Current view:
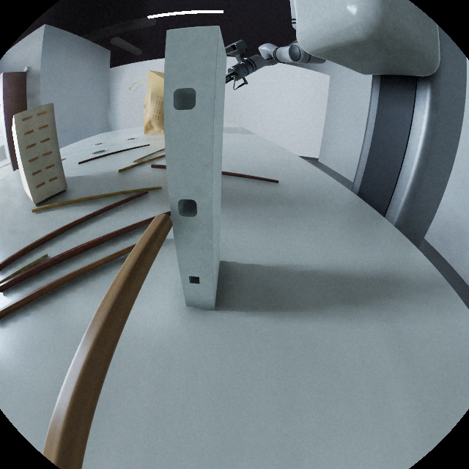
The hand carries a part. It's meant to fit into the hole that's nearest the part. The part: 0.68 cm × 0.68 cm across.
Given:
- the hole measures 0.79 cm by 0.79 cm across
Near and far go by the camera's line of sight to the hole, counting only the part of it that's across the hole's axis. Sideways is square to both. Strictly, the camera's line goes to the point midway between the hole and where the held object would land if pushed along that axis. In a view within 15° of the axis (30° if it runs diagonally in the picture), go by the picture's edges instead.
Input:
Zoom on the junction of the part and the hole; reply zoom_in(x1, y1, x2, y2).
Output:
zoom_in(120, 180, 220, 280)
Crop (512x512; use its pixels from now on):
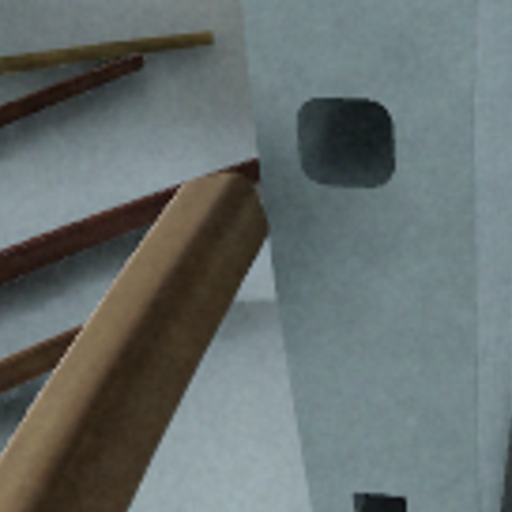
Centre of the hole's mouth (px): [345, 143]
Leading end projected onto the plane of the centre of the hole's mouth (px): [241, 183]

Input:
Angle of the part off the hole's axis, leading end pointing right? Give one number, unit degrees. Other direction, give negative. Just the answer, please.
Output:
1
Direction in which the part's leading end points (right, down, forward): [0.03, -0.55, 0.83]

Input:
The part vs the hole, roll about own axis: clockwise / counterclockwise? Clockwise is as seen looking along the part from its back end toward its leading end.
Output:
Counterclockwise

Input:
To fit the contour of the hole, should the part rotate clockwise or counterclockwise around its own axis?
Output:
Clockwise
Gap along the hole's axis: 4 mm

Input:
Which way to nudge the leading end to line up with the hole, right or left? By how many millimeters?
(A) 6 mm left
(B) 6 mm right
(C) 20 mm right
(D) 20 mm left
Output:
B

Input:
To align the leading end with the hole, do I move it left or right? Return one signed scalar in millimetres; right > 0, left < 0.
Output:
6

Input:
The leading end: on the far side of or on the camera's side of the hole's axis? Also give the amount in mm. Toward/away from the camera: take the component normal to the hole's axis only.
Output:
Far side, 8 mm
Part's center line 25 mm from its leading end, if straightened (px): [110, 417]
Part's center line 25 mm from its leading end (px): [104, 411]
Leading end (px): [227, 207]
